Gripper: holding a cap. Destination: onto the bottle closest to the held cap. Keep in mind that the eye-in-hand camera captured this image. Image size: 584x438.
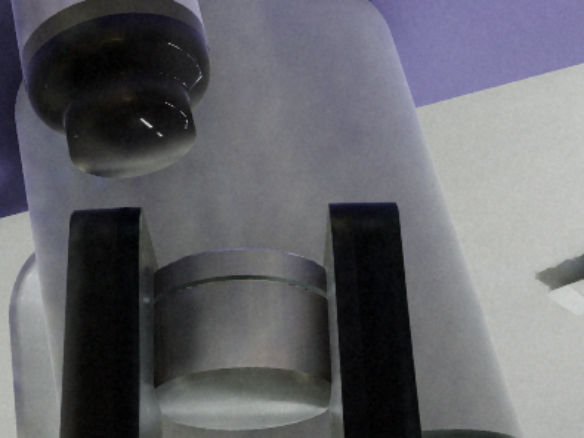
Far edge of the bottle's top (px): x=141, y=175
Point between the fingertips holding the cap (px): x=236, y=243
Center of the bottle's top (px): x=133, y=144
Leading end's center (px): x=239, y=288
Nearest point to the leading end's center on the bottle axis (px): x=168, y=319
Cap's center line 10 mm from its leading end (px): x=242, y=372

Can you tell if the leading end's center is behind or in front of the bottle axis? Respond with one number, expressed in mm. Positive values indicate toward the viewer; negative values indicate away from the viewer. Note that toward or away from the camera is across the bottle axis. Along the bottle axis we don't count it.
4.2

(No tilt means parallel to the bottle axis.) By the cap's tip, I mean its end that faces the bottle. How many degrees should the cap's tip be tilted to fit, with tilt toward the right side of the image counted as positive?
-10°

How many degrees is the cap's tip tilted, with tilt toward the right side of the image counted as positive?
10°
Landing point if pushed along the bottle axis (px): x=198, y=111
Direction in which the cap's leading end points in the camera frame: [-0.03, -0.89, 0.46]
